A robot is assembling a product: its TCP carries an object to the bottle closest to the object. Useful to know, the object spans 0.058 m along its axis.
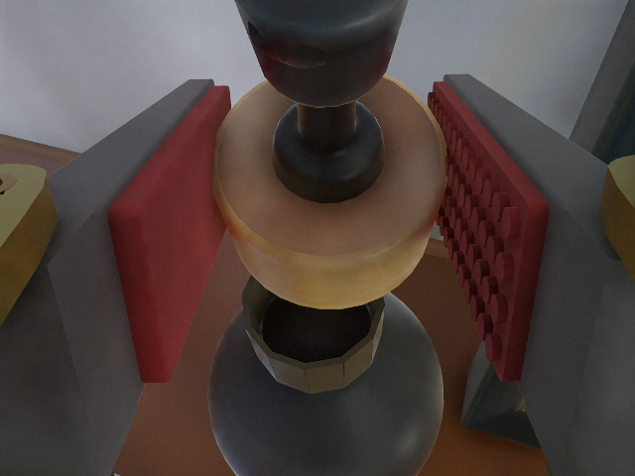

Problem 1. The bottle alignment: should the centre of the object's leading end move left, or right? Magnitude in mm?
left, 5.4 mm

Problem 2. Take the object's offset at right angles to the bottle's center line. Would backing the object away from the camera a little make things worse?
Yes

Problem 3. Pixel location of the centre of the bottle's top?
(312, 299)

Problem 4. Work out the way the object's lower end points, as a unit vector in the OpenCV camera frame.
[0.04, 0.41, 0.91]

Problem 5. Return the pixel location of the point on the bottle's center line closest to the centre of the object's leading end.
(304, 244)

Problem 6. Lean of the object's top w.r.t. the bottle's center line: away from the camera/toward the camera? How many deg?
toward, 6.0°

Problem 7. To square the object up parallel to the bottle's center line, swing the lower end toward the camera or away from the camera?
toward

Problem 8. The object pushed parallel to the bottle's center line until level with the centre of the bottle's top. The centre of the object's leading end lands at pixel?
(334, 275)

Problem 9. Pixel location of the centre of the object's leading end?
(330, 217)
